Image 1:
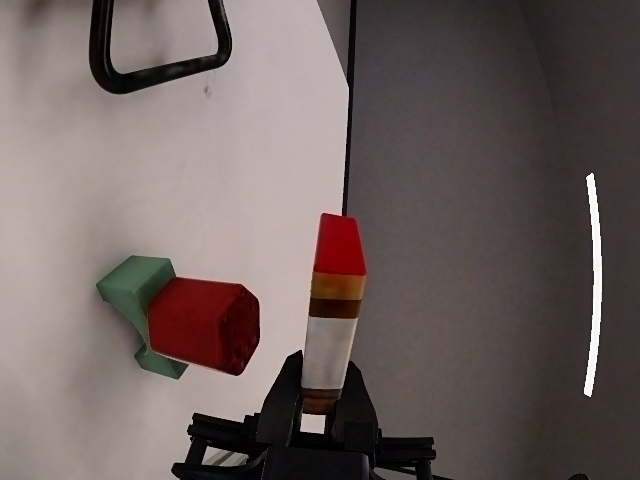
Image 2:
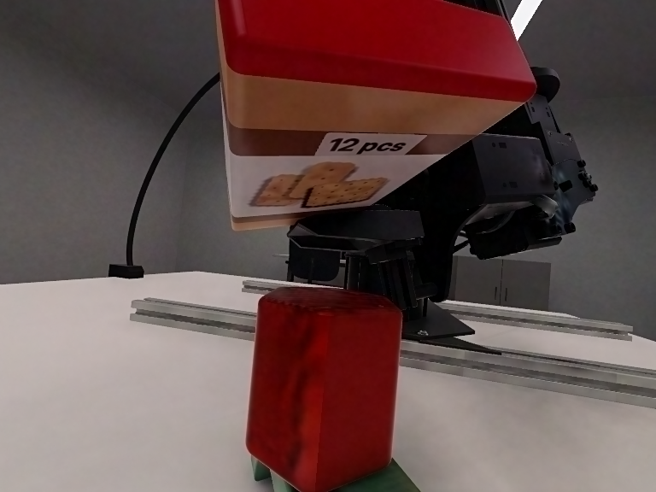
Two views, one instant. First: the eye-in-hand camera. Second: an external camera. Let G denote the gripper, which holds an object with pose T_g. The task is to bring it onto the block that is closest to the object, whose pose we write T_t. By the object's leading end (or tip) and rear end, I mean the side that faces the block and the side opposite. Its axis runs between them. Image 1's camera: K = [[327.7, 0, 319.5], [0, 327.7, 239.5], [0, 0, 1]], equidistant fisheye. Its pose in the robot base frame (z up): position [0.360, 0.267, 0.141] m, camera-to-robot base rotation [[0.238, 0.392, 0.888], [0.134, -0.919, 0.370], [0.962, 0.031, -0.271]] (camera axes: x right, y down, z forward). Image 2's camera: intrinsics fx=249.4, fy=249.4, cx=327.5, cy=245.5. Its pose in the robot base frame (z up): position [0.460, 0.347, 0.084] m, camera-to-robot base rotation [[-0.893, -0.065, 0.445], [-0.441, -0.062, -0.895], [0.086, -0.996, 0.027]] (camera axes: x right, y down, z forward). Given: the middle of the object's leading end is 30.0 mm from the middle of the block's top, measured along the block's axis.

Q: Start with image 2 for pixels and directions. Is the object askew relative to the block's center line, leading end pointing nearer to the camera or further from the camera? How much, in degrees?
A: 5.8° nearer
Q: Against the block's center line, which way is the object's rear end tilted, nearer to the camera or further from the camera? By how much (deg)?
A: 5.8° further
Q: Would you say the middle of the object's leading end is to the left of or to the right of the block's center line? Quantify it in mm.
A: 2.8 mm left
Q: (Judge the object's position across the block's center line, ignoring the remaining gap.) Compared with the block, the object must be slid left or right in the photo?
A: Right
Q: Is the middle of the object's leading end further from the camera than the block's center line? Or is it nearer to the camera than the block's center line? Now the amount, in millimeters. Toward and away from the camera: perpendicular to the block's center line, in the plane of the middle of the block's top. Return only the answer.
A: 10.1 mm nearer
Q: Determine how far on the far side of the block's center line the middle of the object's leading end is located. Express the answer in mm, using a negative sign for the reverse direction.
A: -10.1
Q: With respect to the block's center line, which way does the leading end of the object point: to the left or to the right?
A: right
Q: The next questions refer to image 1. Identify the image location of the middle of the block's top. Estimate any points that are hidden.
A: [242, 330]
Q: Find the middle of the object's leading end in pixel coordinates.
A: [308, 315]
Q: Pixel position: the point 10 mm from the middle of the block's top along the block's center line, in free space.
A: [262, 333]
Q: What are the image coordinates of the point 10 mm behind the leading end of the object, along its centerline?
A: [331, 317]
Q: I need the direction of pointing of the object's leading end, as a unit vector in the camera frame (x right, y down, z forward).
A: [-0.99, -0.11, 0.00]
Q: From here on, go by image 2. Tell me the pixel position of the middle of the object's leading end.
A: [329, 190]
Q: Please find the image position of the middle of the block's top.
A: [329, 296]
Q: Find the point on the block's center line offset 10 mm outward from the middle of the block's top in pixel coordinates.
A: [332, 263]
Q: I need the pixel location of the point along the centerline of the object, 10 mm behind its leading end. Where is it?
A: [322, 156]
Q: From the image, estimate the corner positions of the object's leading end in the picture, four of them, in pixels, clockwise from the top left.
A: [225, 44], [545, 96], [350, 220], [232, 232]
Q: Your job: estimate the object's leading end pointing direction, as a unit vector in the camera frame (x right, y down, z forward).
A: [0.18, 0.98, -0.12]
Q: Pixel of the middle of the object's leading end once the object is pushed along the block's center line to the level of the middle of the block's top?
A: [319, 301]
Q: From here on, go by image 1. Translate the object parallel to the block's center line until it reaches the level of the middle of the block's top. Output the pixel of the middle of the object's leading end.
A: [244, 307]
